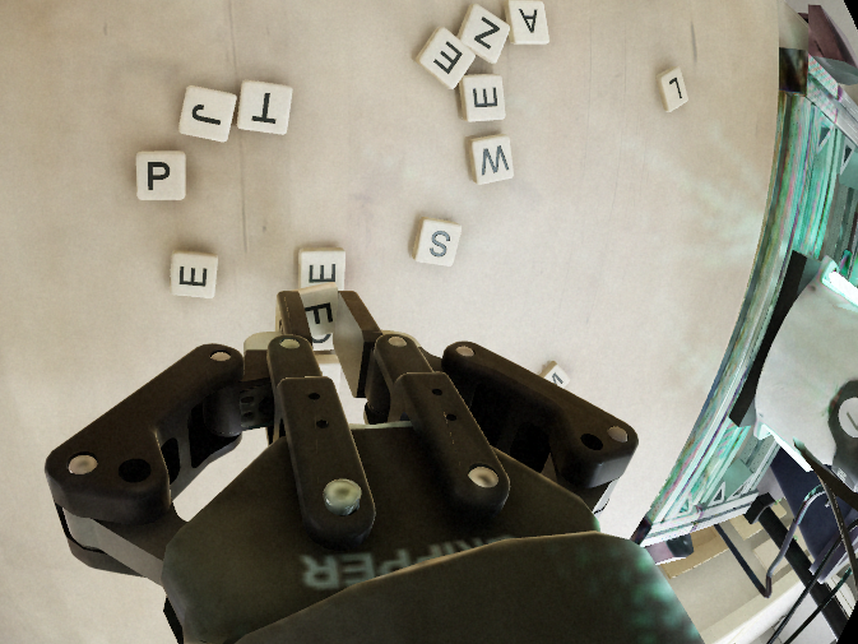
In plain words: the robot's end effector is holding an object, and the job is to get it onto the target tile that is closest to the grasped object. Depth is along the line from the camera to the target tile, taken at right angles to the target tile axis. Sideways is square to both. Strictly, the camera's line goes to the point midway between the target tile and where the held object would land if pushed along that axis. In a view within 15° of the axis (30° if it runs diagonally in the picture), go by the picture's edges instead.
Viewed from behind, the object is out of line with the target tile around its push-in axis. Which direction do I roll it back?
Clockwise

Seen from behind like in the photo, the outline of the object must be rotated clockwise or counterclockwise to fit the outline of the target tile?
clockwise

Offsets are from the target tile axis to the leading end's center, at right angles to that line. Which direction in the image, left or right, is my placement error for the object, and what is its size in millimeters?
Left, 8 mm

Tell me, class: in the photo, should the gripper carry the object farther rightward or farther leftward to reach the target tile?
It should carry it farther rightward.

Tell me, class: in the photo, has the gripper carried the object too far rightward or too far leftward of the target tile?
It has carried it too far leftward.

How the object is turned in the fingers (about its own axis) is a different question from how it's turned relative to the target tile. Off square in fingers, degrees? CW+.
-14°

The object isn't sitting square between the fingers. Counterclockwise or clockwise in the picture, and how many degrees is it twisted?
Counterclockwise, 14°

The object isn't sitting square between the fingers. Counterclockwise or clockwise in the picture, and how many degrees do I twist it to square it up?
Clockwise, 14°
